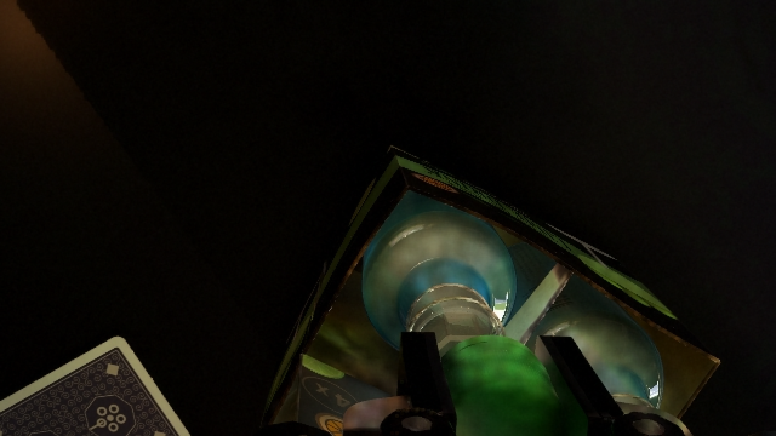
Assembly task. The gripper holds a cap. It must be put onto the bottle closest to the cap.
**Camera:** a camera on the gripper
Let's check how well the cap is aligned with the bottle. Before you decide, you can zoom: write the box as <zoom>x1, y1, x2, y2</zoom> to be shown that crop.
<zoom>380, 236, 580, 436</zoom>
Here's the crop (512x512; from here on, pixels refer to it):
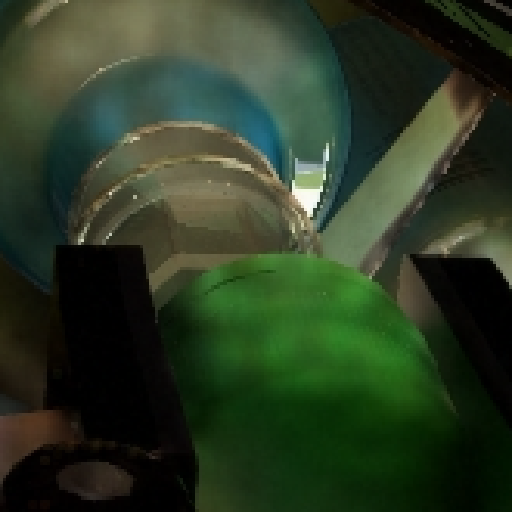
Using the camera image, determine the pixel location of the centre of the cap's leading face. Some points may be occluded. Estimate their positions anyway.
x=275, y=387
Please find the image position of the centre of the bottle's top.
x=214, y=357
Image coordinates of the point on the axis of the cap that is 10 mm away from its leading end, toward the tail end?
x=296, y=451
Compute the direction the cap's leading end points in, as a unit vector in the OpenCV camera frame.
[-0.04, -0.29, 0.96]
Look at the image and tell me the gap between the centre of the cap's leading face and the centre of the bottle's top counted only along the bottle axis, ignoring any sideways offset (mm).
9.7
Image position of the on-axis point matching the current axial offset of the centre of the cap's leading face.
x=227, y=404
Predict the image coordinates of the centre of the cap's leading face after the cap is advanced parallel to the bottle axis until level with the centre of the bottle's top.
x=259, y=340
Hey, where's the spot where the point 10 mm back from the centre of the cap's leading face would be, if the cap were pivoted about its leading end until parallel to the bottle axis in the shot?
x=293, y=441
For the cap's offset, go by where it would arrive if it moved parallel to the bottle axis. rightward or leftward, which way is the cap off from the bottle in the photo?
rightward
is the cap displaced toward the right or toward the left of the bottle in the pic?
toward the right
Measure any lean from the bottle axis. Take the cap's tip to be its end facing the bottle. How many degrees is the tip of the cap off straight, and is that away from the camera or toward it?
4.9°, toward the camera
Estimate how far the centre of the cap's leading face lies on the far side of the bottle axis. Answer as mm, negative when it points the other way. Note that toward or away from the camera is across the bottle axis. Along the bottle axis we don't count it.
-0.3
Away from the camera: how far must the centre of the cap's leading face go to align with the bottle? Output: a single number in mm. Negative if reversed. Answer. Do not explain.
0.3
